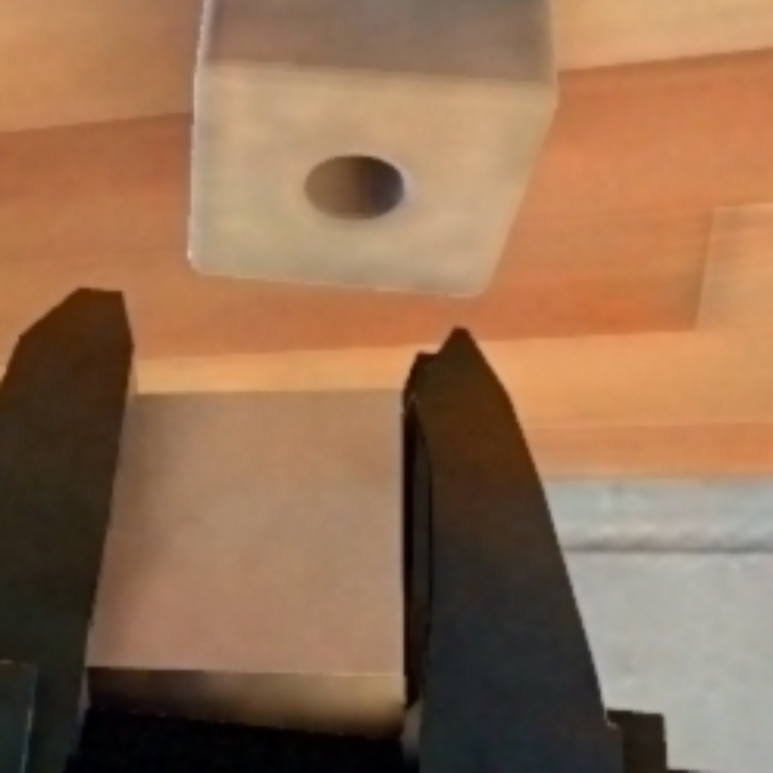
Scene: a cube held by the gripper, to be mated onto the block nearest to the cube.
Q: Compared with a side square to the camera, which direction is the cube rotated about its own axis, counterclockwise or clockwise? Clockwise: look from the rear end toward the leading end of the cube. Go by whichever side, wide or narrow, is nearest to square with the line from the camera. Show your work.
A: Across its leading end, its midline runs from [124, 470] to [405, 470]
Square to the camera, that would run from [122, 459] to [403, 481]
So it's rolled about 9° counterclockwise
Answer: Counterclockwise

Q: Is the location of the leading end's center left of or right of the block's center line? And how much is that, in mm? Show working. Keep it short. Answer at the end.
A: Leading end at [261, 470], block at [354, 197]
Gap along the axis ≈ 14.1 mm
Pushed straight on, it lands at [269, 357]
Its miss has a component of 74.7 px left
Scale that way ≈ 9.97 px/mm
Offset = 74.7 / 9.97 = 7.5 mm
Answer: Left, 7.5 mm

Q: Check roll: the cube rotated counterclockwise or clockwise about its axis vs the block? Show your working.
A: Across its leading end, its midline runs from [124, 470] to [405, 470]
Matched to the block, that would run from [121, 456] to [403, 484]
So it's rolled about 11° counterclockwise
Answer: Counterclockwise

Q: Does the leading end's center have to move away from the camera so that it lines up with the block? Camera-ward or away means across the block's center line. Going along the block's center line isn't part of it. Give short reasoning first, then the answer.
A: Leading end at [261, 470], block at [354, 197]
Gap along the axis ≈ 14.1 mm
Pushed straight on, it lands at [269, 357]
Its miss has a component of 162.5 px away from the camera
Scale that way ≈ 5.89 px/mm
Offset = 162.5 / 5.89 = 27.6 mm
Answer: No

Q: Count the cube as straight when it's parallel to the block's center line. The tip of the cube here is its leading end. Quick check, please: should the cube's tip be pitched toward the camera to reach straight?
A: Yes

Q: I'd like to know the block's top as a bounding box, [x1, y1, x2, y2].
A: [186, 66, 567, 304]

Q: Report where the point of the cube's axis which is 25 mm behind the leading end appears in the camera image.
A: [244, 697]

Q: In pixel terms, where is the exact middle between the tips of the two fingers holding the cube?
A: [269, 359]

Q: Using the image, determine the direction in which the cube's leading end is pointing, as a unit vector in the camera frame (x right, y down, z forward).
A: [0.12, -0.80, 0.58]

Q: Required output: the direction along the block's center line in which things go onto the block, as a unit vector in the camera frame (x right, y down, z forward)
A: [0.12, -0.84, 0.52]

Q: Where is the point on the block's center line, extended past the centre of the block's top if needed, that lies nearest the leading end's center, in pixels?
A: [350, 324]
